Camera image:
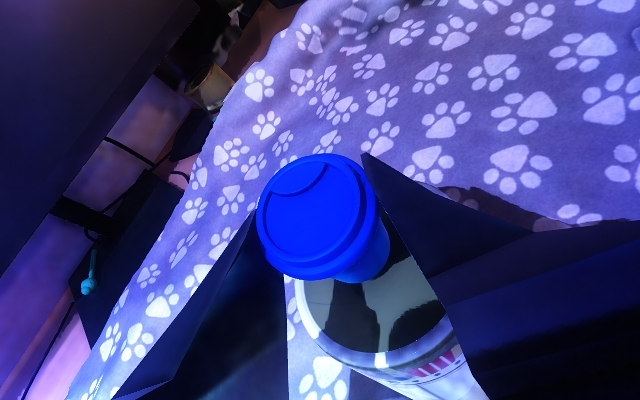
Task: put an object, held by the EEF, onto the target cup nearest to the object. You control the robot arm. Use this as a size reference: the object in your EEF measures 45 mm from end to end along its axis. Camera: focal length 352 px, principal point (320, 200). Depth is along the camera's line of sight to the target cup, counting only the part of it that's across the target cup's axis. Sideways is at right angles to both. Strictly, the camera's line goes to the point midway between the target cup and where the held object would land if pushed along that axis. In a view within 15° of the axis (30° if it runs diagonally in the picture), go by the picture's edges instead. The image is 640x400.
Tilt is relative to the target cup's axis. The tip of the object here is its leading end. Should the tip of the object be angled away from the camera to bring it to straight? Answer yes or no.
no
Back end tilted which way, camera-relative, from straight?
Toward the camera.
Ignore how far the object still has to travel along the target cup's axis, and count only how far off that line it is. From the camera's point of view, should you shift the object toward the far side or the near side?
The near side
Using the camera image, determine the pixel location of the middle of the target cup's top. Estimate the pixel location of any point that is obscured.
(373, 261)
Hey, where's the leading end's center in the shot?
(355, 248)
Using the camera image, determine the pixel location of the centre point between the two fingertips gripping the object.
(313, 195)
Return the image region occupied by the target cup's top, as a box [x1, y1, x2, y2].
[295, 178, 477, 369]
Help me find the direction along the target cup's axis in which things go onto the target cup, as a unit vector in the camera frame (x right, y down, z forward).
[0.56, 0.47, 0.68]
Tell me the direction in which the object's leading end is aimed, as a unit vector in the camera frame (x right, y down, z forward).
[0.40, 0.38, 0.83]
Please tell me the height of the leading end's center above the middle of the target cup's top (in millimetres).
7.8
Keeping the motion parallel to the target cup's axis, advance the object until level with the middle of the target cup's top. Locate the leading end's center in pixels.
(365, 255)
